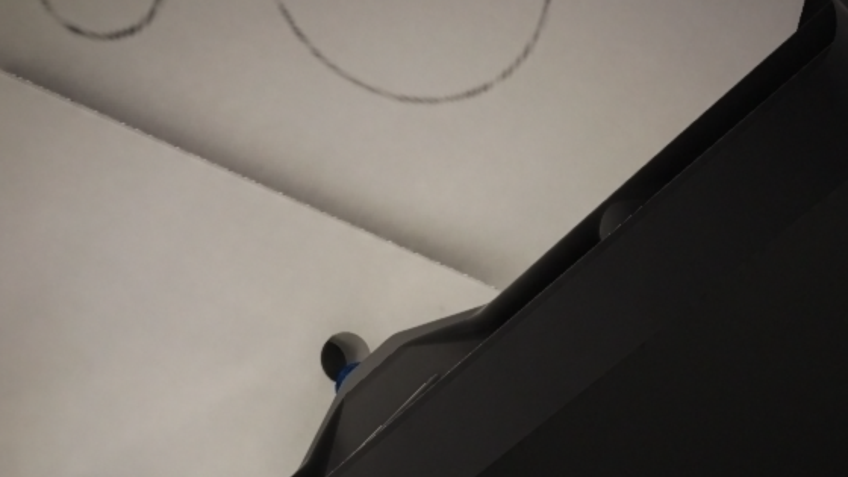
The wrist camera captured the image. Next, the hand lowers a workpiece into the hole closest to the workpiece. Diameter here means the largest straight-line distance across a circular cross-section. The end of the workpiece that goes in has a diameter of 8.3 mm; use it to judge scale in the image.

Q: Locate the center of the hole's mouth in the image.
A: (346,358)
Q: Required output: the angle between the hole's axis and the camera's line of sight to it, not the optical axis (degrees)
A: 18.6°
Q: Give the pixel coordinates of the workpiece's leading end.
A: (357,386)
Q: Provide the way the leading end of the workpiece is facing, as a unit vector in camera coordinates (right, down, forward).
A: [-0.31, -0.01, 0.95]
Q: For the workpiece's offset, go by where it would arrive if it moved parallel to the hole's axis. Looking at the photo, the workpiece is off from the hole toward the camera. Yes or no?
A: Yes
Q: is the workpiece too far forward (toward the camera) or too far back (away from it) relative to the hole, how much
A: too far forward, 1 mm
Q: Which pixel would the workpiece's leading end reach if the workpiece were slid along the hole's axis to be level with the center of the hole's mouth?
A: (345,389)
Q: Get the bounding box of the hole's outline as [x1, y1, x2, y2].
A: [321, 332, 371, 384]
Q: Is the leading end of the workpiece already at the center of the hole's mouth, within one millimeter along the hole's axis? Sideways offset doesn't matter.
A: No
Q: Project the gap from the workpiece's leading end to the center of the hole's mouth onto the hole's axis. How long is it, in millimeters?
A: 7 mm
